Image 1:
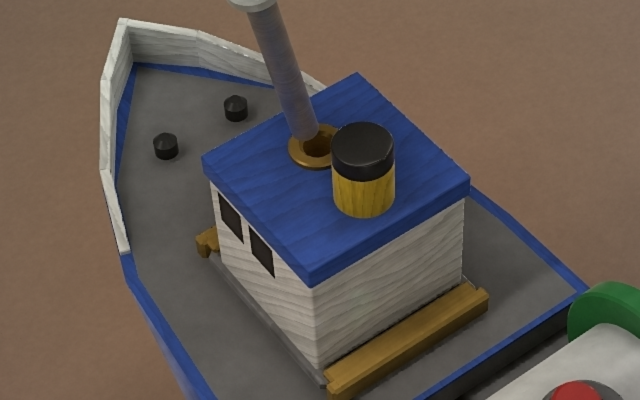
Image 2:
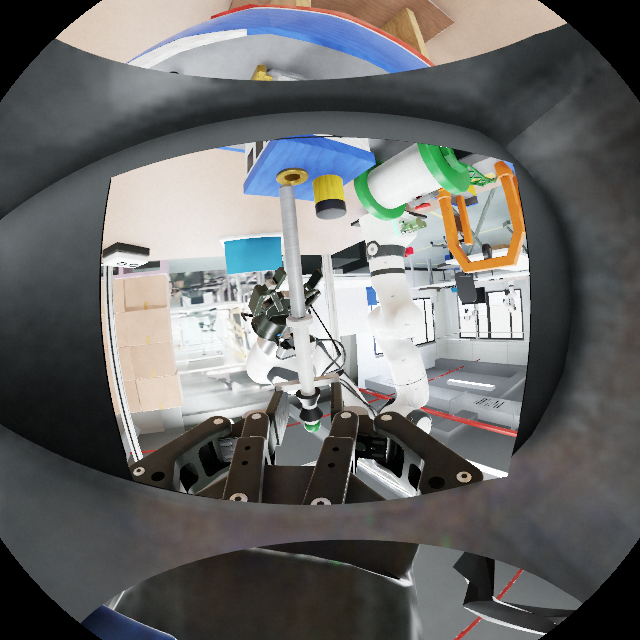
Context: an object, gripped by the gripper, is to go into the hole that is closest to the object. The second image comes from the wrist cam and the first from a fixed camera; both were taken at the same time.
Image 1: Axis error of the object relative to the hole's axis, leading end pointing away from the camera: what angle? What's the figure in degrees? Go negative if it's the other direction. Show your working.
If it were straight, the object would be seen about 44° from end-on
It's seen about 31° from end-on
Its back end leans 44 - 31 = 13° nearer to the camera, so its leading end points further from the camera
Answer: 13
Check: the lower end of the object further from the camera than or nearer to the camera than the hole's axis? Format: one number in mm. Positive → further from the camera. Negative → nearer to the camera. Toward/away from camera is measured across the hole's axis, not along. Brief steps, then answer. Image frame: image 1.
Image 1: leading end at (306, 131), hole at (317, 143)
Image 2: leading end at (286, 184), hole at (292, 178)
Let g be the gap along the axis, d the offset away from image 1's camera, and s the offset to the right in image 1
s ≈ -3.0 mm
In image 1 it looks 3.6 mm out along the axis: 0.68 g + 0.73 d = 3.6
In image 2 it looks 3.0 mm out along the axis: 0.87 g - 0.42 d - 0.25 s = 3.0
Solving: g = 3.4 mm, d = 1.7 mm
Answer: 1.7
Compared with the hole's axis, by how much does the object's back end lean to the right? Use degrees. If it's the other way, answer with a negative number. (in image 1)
-8
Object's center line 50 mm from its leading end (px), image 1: (272, 36)
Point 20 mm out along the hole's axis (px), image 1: (314, 94)
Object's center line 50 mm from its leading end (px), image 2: (294, 277)
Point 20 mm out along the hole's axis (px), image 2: (295, 212)
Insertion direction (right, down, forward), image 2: [-0.10, -0.99, -0.03]
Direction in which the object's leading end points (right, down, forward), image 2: [-0.08, -0.95, -0.30]
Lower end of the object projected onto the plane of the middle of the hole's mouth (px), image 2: (285, 179)
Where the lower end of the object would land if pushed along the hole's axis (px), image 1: (306, 140)
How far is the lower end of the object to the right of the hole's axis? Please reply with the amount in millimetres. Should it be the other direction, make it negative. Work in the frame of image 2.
-3.5
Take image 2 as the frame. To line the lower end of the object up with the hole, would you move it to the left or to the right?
Right
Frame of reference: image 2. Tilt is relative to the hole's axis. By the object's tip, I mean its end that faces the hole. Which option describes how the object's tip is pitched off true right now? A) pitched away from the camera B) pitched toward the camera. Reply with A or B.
B
